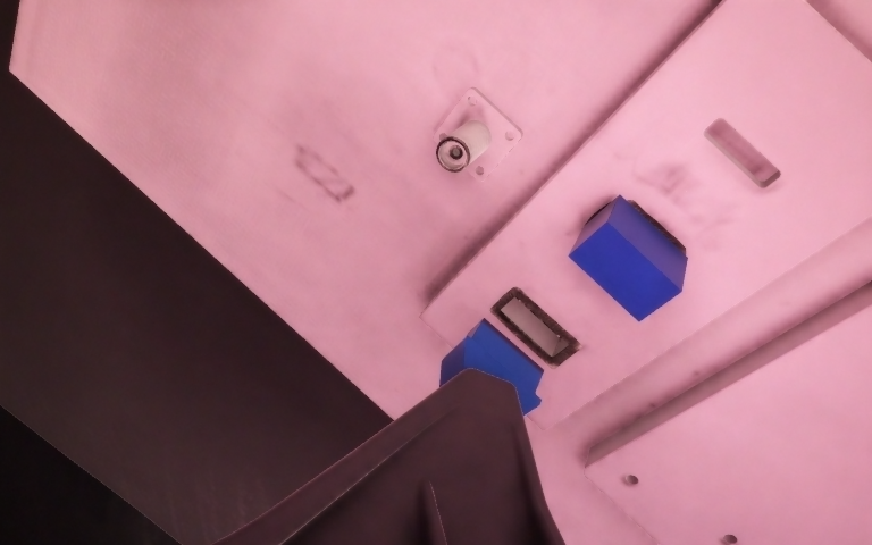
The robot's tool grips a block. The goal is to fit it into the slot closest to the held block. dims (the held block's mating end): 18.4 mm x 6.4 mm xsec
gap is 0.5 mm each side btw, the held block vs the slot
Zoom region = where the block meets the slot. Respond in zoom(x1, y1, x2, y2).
zoom(380, 190, 620, 430)
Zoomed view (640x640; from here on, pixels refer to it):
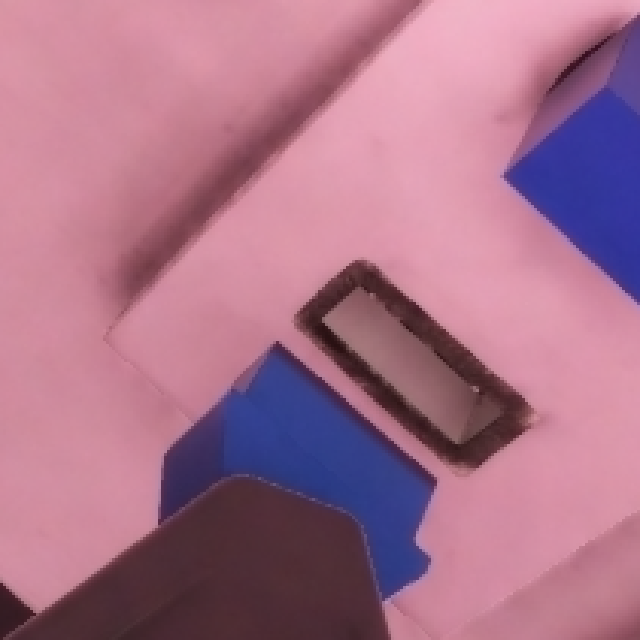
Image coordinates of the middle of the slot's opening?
(410, 368)
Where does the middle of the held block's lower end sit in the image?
(335, 429)
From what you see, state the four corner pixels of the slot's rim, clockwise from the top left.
(315, 322), (361, 281), (507, 414), (457, 452)
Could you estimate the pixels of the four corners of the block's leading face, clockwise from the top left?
(234, 380), (277, 340), (438, 480), (391, 516)
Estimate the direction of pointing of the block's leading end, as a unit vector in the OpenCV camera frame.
[0.38, -0.47, 0.80]
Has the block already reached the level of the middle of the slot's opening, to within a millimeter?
No
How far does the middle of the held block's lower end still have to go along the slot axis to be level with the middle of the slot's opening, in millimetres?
22.1 mm
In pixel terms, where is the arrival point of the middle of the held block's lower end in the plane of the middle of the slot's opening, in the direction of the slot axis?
(406, 304)
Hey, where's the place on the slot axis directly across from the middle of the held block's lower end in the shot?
(341, 498)
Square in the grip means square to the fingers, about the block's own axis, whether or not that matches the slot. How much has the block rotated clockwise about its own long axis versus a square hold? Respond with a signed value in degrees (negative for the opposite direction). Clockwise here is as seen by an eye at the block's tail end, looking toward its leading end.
-0.1
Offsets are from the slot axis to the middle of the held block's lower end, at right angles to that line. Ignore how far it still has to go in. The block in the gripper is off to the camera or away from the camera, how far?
To the camera, 6.6 mm.
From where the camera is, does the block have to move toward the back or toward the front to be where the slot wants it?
back
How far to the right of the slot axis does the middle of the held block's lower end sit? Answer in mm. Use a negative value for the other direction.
-3.3
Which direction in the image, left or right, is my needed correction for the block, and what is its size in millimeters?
Right, 3.3 mm
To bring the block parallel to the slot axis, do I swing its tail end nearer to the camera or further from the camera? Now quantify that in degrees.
0.1 deg nearer
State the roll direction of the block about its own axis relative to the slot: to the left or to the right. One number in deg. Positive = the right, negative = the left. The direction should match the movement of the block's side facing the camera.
-0.7
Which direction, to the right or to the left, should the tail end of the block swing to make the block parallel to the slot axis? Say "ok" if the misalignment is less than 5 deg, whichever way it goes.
ok
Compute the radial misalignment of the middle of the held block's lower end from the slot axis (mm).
7.4
